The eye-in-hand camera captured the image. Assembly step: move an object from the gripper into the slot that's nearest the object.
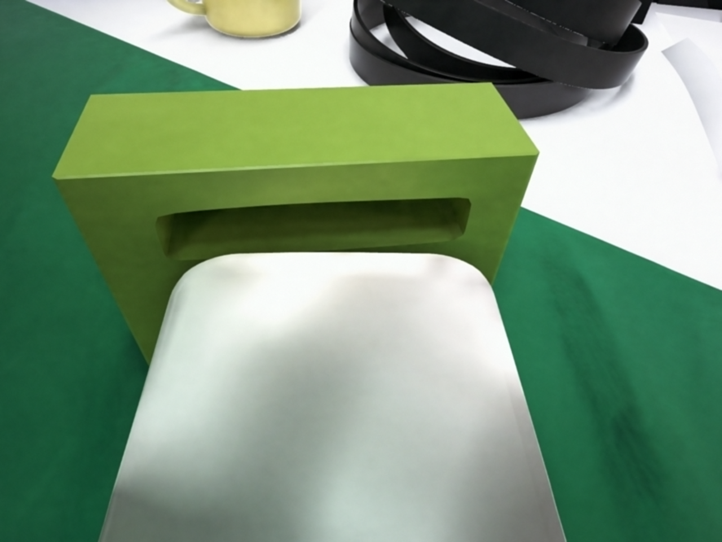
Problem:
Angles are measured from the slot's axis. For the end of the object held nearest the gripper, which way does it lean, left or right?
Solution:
left
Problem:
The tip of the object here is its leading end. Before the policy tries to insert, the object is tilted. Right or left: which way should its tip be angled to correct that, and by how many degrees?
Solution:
Left, 6 degrees
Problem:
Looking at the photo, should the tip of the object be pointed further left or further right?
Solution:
It should be pointed further left.
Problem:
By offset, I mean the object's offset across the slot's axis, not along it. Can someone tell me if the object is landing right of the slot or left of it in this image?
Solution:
It's landing right of it.
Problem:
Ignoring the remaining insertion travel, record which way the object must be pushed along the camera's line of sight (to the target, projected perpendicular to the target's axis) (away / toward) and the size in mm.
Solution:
Toward, 5.2 mm
